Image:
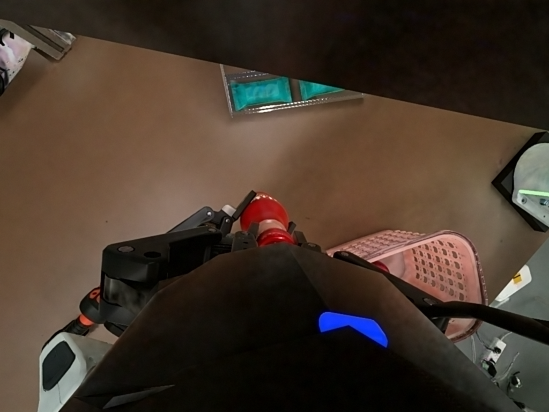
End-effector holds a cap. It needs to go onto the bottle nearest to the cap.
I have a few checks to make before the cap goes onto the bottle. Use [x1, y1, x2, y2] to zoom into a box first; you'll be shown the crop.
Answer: [220, 200, 320, 300]
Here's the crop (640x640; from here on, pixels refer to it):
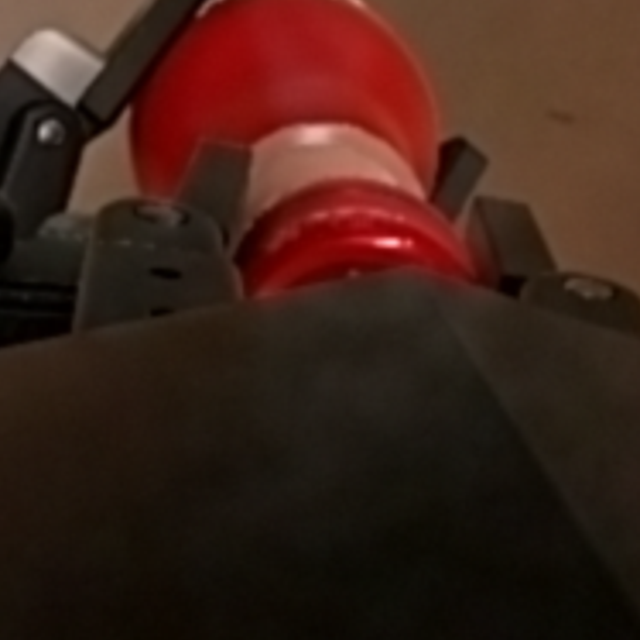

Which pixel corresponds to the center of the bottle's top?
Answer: (335, 273)

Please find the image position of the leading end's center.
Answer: (350, 298)

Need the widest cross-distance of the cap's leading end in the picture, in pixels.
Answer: 251

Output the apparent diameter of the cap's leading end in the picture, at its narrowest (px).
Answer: 242

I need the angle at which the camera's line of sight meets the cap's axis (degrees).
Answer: 18

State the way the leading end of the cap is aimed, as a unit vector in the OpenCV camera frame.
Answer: [-0.02, -0.14, 0.99]

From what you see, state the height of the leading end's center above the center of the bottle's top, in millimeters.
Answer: 8.8

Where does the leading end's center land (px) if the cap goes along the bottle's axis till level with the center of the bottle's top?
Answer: (342, 275)

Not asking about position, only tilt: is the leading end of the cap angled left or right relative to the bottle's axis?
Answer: Right
